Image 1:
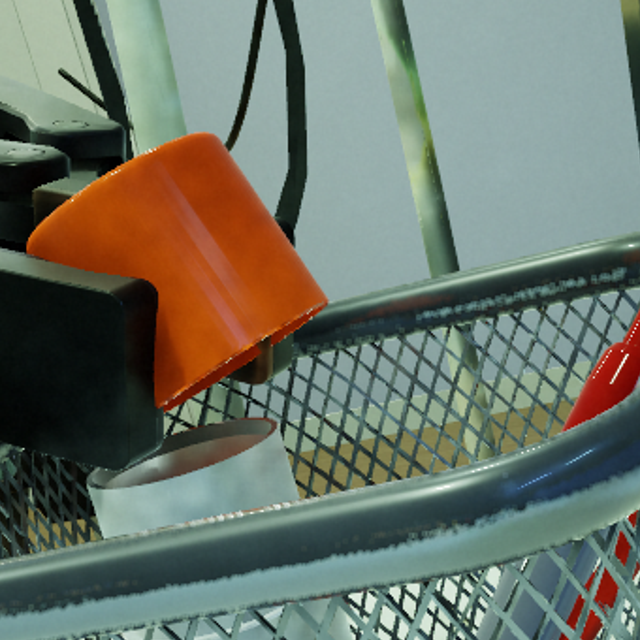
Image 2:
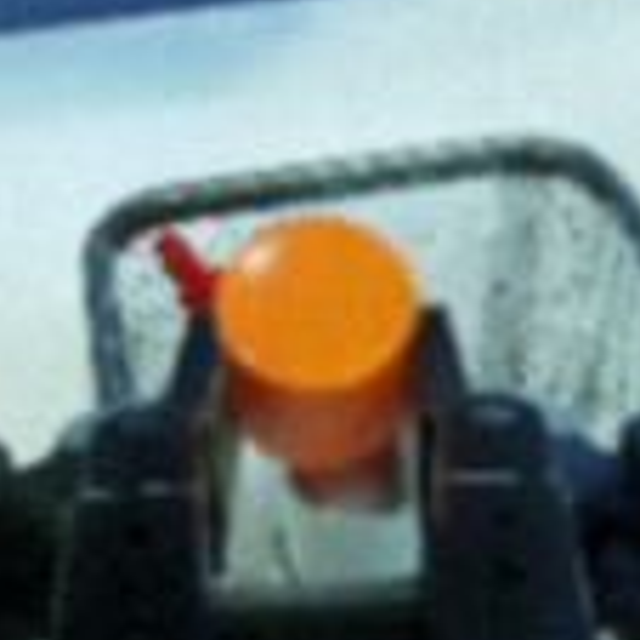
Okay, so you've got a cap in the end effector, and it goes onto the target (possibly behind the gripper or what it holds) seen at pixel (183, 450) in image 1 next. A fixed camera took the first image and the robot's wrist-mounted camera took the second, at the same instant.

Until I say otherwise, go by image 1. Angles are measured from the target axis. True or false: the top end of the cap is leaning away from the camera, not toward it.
True
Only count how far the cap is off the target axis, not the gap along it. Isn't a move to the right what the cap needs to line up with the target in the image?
No
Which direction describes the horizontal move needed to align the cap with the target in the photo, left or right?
Left
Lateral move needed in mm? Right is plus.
-9.1 mm
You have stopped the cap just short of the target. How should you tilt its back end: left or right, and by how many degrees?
Right, 16°
